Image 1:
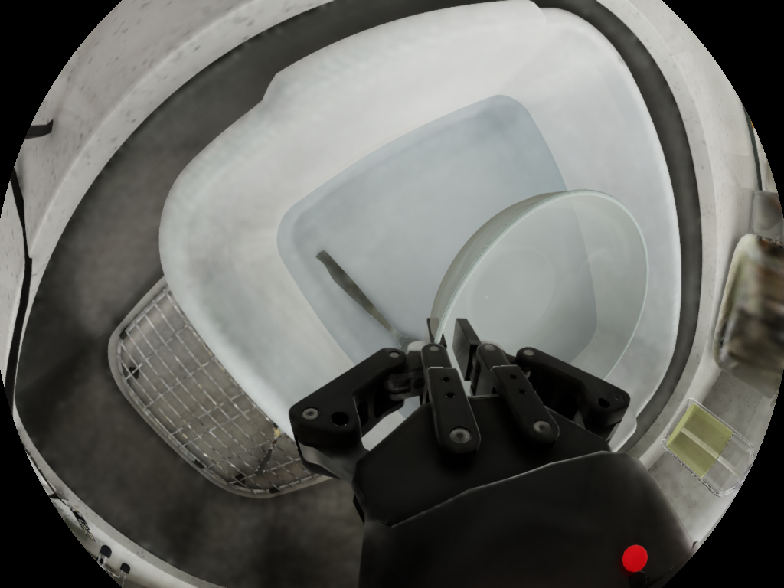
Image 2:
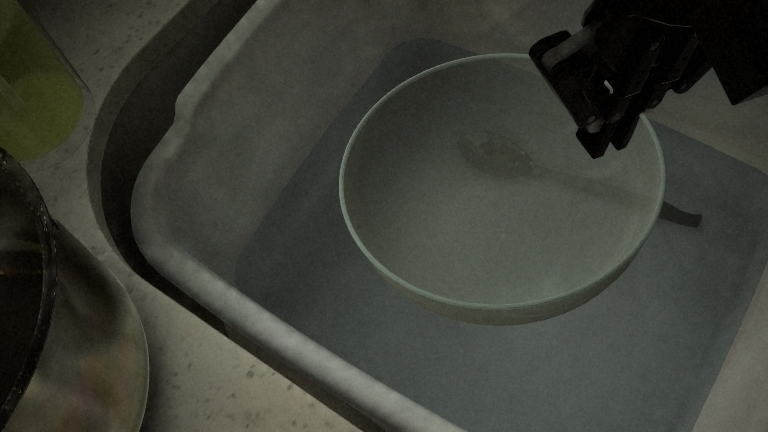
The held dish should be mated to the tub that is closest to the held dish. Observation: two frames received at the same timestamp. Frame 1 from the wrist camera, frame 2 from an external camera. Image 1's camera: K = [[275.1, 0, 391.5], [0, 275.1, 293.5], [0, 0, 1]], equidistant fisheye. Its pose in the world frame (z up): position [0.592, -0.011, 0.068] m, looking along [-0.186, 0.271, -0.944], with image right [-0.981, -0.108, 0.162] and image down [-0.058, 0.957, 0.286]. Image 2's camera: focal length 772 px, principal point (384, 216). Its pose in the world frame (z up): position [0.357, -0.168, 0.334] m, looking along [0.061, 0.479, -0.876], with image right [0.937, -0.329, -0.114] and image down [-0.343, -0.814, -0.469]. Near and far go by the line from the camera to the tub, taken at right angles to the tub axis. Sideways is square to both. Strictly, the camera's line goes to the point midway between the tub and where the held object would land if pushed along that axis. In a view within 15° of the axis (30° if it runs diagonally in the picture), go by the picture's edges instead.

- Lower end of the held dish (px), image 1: (516, 296)
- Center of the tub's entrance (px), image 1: (493, 299)
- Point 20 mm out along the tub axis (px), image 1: (504, 307)
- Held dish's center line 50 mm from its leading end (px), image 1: (552, 327)
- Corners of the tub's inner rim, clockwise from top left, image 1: (248, 235), (521, 80), (609, 334), (442, 461)
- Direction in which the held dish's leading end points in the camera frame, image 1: [-0.14, -0.41, 0.90]
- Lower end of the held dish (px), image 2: (500, 231)
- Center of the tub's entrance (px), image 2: (501, 231)
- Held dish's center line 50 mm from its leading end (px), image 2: (497, 183)
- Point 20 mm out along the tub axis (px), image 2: (502, 217)
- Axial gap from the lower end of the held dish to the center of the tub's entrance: 25 mm
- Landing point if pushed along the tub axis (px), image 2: (499, 248)
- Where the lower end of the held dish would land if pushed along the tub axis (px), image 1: (501, 288)

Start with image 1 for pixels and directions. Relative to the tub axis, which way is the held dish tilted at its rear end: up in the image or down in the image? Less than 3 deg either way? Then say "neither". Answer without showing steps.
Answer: Down

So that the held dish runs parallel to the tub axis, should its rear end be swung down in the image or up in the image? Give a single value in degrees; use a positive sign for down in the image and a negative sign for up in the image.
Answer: -7

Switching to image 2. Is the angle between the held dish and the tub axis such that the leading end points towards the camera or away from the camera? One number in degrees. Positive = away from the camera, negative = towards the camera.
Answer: -7

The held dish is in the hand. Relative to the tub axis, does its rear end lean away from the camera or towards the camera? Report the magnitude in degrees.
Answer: Away, 7 deg

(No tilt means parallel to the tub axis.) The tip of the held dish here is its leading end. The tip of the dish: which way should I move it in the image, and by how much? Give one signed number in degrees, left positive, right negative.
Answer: 3°

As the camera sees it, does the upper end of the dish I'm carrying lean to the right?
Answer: No
